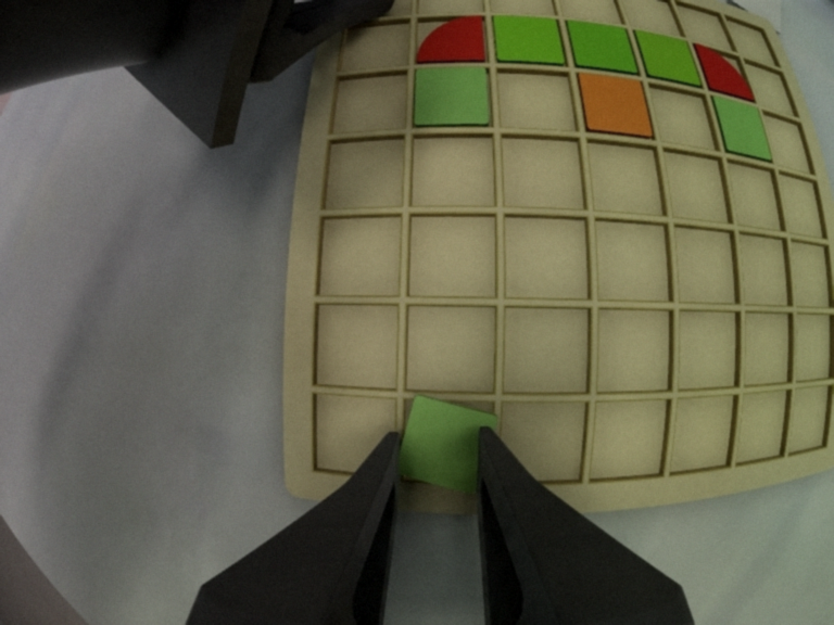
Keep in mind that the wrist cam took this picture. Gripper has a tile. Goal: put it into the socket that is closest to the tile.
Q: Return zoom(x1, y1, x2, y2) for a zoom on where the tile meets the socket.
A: zoom(360, 330, 540, 510)
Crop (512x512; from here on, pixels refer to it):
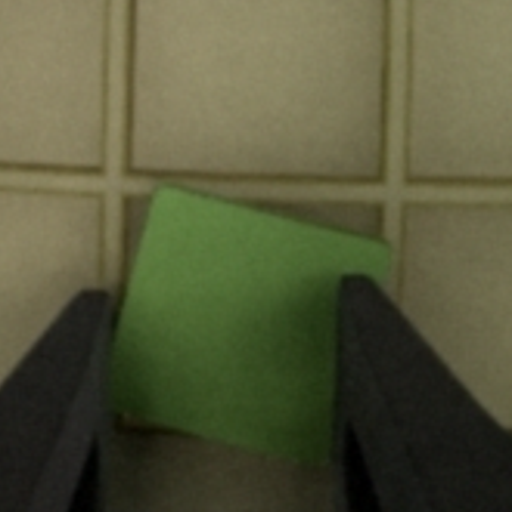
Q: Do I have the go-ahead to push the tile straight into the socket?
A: Not yet. Roll the tile 13° counterclockwise, as seen from its back end. Then push it straight in.
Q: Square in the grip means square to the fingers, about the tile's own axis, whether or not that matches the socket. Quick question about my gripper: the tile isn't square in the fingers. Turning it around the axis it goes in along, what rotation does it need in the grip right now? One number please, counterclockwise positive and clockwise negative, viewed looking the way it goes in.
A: 14°
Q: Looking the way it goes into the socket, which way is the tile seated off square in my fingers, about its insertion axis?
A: Clockwise
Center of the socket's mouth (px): (248, 322)
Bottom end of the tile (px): (244, 321)
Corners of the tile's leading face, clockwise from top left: (160, 177), (393, 239), (325, 457), (100, 396)
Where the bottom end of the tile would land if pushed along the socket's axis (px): (245, 319)
